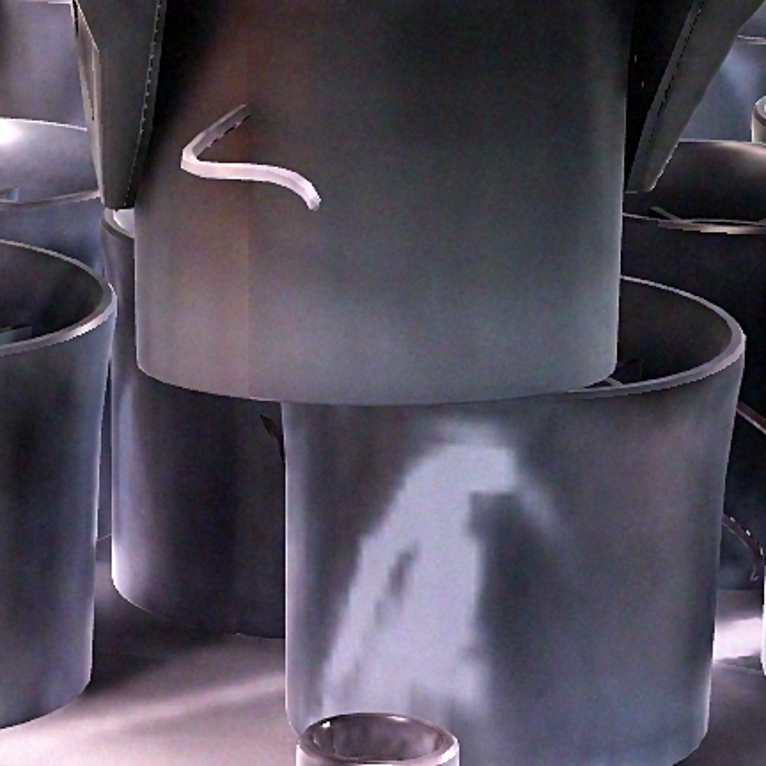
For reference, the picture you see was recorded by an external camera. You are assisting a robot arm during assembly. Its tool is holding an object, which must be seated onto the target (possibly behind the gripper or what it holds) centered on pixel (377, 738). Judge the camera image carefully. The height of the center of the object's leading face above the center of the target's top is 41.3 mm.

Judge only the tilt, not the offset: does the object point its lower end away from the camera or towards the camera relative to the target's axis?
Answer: towards
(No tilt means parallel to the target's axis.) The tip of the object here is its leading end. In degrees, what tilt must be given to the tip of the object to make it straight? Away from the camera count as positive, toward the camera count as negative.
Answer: +6°
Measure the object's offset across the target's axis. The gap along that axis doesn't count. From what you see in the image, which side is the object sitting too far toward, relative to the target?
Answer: The left
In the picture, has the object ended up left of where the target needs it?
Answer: Yes
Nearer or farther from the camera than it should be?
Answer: farther
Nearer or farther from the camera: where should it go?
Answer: nearer
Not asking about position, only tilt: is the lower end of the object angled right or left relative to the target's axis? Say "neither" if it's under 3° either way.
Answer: neither
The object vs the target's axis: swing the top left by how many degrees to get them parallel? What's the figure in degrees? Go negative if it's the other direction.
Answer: -1
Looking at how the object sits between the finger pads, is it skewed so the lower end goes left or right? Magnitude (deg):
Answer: left, 1°
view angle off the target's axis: 70°
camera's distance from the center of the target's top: 51.1 cm
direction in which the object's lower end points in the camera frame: [-0.01, 0.98, 0.18]
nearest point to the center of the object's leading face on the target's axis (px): (389, 377)
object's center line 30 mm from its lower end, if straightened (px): (384, 93)
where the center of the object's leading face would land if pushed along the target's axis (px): (364, 720)
